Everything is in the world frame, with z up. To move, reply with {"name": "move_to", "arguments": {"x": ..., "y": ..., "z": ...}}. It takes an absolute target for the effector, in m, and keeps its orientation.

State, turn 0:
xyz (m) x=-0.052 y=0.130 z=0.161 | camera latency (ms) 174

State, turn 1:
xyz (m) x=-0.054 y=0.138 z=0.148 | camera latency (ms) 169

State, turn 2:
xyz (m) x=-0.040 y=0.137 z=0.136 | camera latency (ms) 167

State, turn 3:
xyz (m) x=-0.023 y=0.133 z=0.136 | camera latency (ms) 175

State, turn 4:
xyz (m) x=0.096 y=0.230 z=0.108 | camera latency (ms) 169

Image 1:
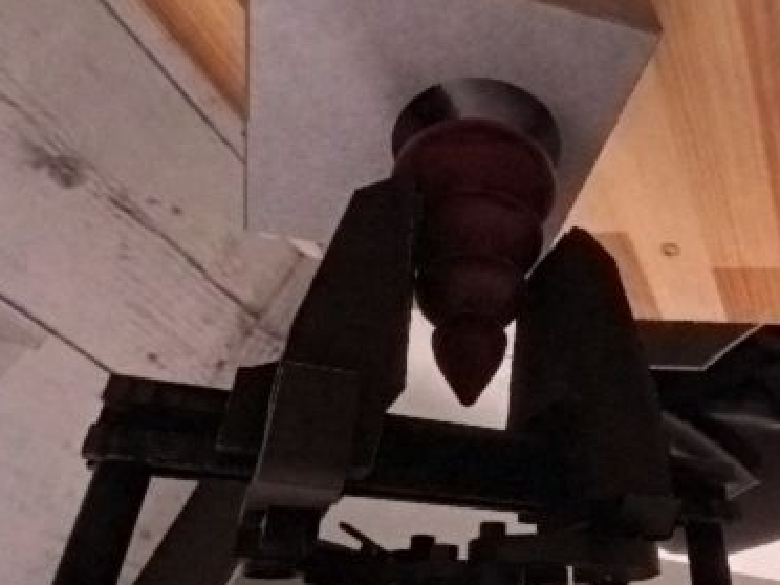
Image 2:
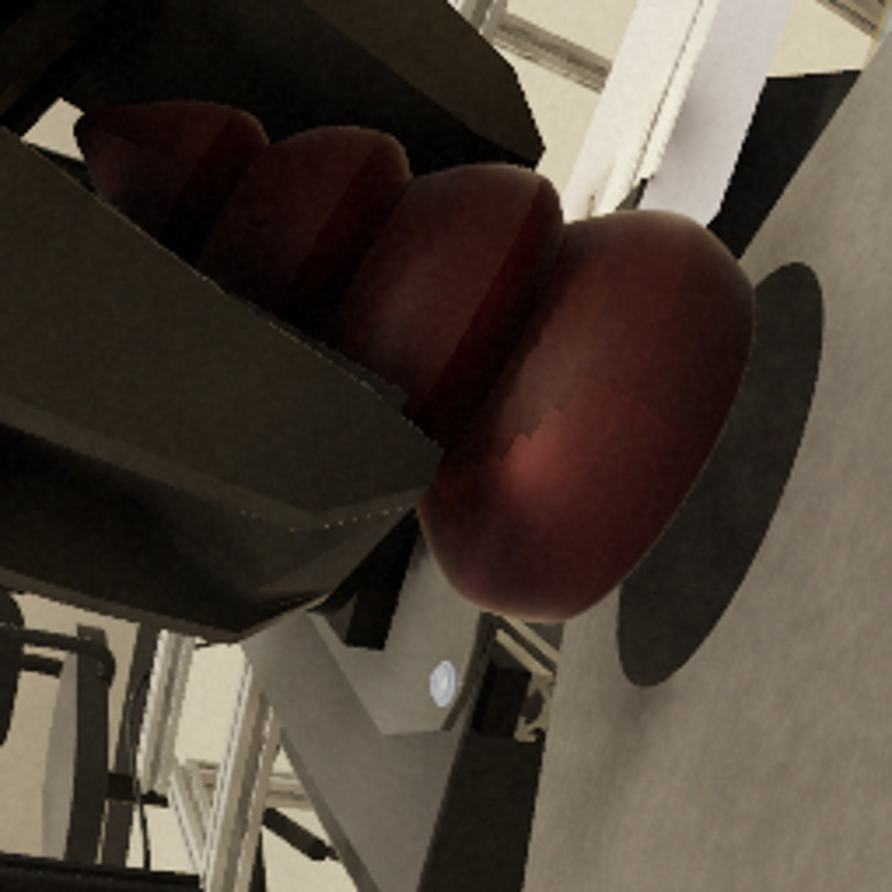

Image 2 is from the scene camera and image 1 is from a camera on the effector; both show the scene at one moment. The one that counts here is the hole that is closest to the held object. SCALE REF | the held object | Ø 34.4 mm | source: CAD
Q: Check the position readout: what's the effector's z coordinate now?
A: 0.108
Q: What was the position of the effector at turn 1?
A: x=-0.054 y=0.138 z=0.148
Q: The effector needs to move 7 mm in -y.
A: {"name": "move_to", "arguments": {"x": 0.096, "y": 0.223, "z": 0.108}}
